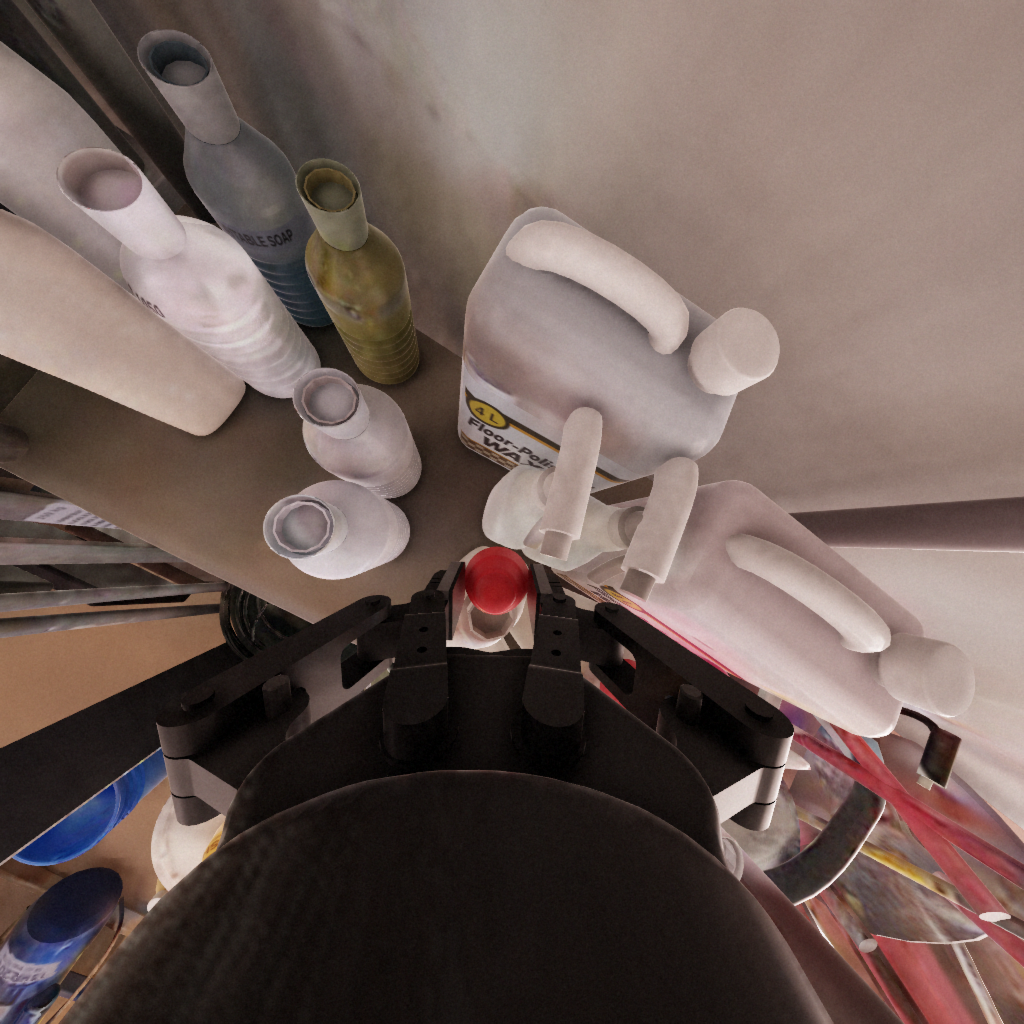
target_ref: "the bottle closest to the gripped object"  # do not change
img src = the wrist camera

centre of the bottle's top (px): (492, 616)
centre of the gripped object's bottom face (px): (496, 579)
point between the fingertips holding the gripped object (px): (496, 585)
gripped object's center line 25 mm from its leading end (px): (495, 589)
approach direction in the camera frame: [-0.20, 0.08, 0.98]
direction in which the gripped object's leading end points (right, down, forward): [-0.02, 0.02, 1.00]
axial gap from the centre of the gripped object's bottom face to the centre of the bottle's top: 16.1 mm
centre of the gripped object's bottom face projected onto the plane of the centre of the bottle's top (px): (492, 575)
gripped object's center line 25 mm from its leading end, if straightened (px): (505, 586)
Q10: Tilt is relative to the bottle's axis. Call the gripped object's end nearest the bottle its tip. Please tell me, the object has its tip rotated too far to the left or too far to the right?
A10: Too far to the right.
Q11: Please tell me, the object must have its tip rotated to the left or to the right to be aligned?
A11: To the left.
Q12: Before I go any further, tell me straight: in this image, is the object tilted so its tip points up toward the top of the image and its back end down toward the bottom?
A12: Yes
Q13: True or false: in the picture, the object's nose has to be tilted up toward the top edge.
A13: False
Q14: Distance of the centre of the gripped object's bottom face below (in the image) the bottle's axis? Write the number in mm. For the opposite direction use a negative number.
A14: -23.6
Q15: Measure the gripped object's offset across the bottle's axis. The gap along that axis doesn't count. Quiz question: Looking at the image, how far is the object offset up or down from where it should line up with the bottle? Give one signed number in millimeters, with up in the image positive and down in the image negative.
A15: +23.6 mm
